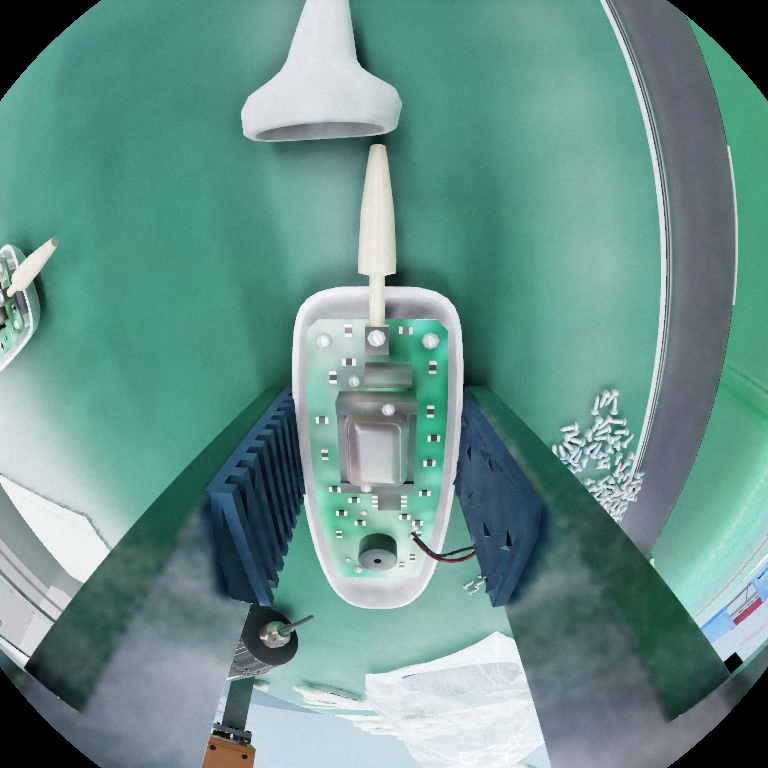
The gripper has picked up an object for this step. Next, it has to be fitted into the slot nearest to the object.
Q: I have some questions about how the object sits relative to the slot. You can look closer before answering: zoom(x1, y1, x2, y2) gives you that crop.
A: zoom(80, 0, 490, 410)
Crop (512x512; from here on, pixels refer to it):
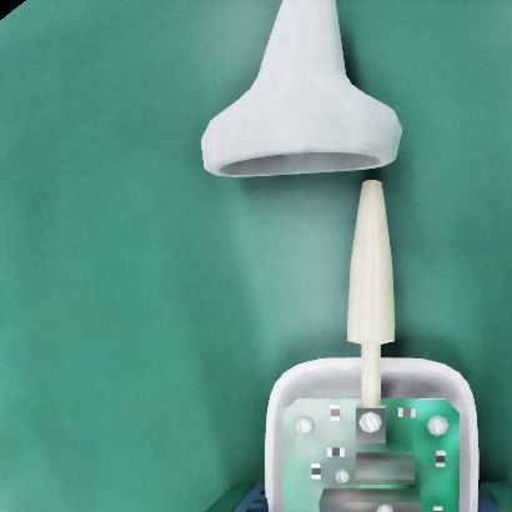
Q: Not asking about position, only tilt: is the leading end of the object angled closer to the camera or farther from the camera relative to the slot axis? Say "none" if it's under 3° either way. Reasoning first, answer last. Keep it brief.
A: If it were straight, the object would be seen about 76° from end-on
It's seen about 66° from end-on
Its tail end leans 76 - 66 = 10° closer to the camera, so its leading end points farther from the camera
=> farther
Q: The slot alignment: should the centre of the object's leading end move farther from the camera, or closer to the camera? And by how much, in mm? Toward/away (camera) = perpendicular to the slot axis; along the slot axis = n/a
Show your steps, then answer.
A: Leading end at [372, 183], slot at [297, 163]
Gap along the axis ≈ 1.6 mm
Pushed straight in, it lands at [372, 173]
Its miss has a component of 10.4 px farther from the camera
Scale that way ≈ 1.86 px/mm
Offset = 10.4 / 1.86 = 5.6 mm
=> closer, 5.6 mm
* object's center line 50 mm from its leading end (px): [371, 508]
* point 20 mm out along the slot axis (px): [295, 302]
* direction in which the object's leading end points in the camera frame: [0.00, -0.95, -0.30]
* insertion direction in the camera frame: [0.03, -0.89, -0.45]
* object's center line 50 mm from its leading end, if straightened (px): [365, 487]
